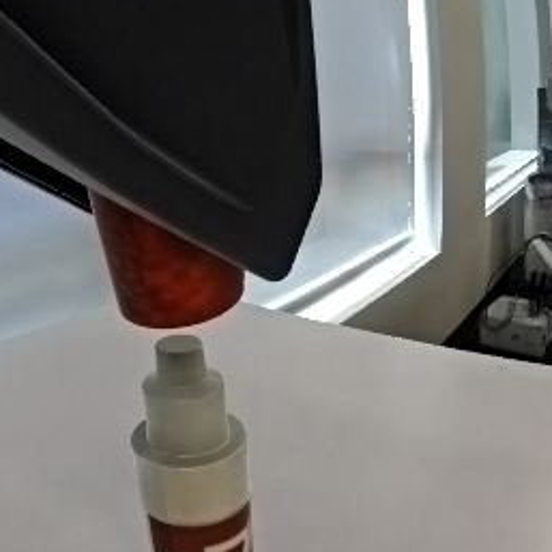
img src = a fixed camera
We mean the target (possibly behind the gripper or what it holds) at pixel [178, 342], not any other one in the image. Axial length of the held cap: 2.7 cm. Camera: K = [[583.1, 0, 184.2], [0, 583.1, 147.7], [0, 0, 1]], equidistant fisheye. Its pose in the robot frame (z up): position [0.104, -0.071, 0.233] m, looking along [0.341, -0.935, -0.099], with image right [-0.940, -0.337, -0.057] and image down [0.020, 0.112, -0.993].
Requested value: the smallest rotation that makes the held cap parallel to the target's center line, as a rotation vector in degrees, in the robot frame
[8, -4, 0]

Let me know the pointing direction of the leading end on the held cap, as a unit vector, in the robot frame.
[-0.07, -0.13, -0.99]

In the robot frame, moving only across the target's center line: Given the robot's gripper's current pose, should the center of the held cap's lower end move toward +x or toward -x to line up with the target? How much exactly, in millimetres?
5.0 mm +x

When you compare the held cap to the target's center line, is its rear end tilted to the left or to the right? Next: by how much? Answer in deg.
6.3° left

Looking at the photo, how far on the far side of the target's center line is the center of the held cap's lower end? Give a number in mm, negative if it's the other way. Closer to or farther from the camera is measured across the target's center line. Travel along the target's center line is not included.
-11.5

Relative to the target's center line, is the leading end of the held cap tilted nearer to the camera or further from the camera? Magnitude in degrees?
5.8° further

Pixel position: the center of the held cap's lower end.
(182, 297)

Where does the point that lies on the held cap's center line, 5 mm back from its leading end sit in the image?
(174, 257)

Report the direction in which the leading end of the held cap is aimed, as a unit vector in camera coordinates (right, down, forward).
[0.16, 0.97, 0.20]

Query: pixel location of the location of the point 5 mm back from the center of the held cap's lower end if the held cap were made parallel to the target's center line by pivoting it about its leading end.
(179, 255)
